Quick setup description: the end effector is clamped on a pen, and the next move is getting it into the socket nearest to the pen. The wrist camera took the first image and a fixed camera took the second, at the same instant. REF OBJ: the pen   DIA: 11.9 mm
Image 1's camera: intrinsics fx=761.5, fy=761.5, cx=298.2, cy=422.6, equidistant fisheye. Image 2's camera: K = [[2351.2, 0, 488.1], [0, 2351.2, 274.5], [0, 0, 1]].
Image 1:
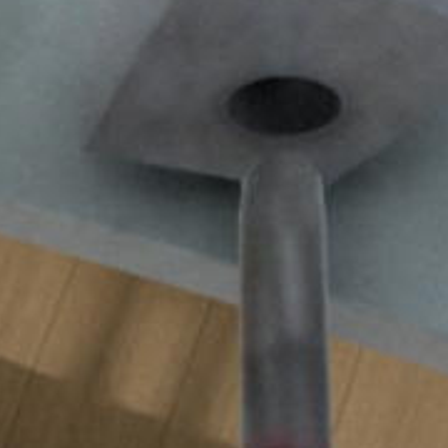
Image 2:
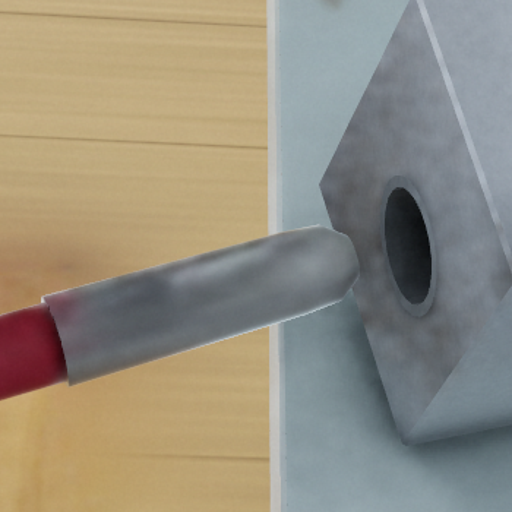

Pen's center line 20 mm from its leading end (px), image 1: (283, 299)
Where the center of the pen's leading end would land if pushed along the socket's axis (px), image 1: (280, 109)
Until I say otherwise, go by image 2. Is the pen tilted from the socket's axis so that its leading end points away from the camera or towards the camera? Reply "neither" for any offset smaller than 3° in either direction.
Towards
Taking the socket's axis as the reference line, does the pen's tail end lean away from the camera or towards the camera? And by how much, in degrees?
5° away
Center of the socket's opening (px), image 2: (407, 246)
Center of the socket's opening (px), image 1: (283, 107)
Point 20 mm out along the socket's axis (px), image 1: (286, 240)
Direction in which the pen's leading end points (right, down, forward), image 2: [0.91, -0.27, 0.30]
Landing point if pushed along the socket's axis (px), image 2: (406, 247)
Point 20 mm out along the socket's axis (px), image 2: (264, 269)
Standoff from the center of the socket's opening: 7 mm
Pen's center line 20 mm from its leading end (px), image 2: (210, 297)
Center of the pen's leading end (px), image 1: (281, 154)
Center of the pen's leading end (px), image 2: (355, 255)
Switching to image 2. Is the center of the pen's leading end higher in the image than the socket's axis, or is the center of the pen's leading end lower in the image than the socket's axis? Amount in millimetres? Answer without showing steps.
0 mm
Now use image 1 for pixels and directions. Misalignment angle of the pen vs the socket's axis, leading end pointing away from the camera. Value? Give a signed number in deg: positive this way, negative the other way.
-8
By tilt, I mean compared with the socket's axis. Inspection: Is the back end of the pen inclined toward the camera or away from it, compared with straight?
The back end is inclined 8° away from the camera.
